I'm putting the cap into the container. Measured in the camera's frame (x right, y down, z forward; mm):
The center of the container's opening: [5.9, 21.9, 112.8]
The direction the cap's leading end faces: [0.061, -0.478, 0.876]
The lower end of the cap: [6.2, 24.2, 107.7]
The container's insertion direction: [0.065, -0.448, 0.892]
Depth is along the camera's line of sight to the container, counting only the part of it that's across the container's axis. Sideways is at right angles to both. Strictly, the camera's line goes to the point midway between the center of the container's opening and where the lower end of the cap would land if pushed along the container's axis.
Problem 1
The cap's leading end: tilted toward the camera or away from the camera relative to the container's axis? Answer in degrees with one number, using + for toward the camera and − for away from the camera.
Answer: 2
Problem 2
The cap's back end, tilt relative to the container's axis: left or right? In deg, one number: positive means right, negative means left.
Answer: 0
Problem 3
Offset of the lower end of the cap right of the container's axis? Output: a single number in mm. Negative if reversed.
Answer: 0.6
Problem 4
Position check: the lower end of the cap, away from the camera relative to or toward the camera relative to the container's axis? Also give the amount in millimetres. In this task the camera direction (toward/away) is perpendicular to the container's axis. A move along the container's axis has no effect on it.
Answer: Toward, 0.2 mm
